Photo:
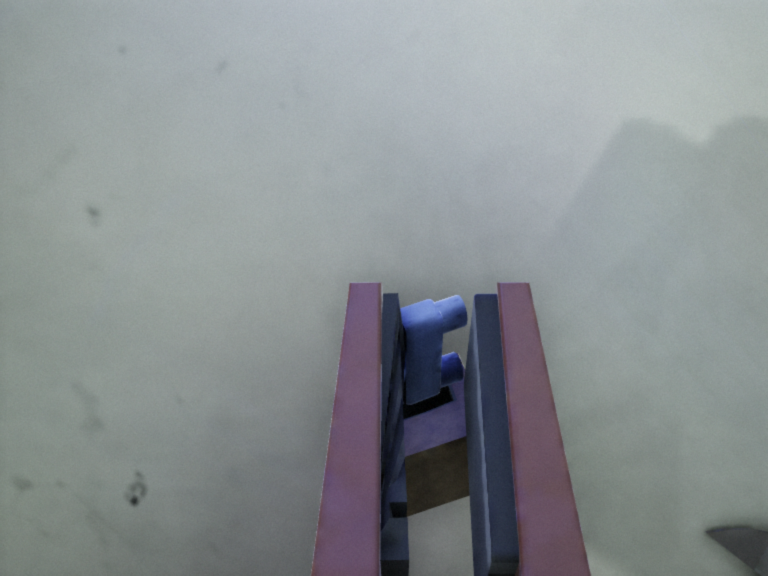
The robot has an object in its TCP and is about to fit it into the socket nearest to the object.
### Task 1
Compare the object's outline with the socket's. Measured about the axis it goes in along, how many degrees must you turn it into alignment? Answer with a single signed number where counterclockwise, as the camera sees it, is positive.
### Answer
-10 degrees
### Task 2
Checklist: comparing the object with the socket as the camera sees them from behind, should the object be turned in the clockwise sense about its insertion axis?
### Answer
Yes
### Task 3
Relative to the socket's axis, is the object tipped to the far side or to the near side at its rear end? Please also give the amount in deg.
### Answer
6° to the near side
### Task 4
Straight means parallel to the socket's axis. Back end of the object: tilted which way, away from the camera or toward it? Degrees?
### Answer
Toward the camera, 6°
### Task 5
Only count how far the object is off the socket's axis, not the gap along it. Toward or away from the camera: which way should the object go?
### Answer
Away from the camera
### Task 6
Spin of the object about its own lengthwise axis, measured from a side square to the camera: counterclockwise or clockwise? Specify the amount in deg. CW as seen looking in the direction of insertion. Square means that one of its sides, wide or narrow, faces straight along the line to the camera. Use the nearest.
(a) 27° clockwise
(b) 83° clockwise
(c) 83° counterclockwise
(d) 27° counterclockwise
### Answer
d
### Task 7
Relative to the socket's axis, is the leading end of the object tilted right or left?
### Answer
Left
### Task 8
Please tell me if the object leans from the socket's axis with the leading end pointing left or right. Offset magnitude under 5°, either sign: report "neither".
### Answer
Left
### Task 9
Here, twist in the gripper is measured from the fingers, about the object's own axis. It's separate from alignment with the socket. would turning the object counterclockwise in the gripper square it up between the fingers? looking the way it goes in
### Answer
no
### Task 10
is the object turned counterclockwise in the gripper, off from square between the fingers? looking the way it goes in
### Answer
yes
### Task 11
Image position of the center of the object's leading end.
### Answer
[429, 388]
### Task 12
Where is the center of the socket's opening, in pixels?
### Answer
[420, 399]
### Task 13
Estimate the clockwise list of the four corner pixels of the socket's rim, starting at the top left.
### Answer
[386, 397], [445, 377], [455, 401], [394, 422]
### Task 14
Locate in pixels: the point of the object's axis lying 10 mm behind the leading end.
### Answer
[430, 346]
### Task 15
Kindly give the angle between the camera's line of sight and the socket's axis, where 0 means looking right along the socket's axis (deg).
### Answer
42
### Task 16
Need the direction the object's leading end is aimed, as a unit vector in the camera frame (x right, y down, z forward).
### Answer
[0.02, 0.70, 0.71]
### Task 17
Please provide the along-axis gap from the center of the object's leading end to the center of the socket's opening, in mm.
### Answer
9
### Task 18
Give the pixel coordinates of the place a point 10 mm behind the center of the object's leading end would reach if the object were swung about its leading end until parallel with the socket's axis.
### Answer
[416, 344]
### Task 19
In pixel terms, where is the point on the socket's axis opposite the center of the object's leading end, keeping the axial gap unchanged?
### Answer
[408, 362]
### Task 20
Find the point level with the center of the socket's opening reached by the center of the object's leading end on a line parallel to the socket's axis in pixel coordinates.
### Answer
[440, 425]
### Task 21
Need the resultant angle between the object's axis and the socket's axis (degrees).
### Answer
12
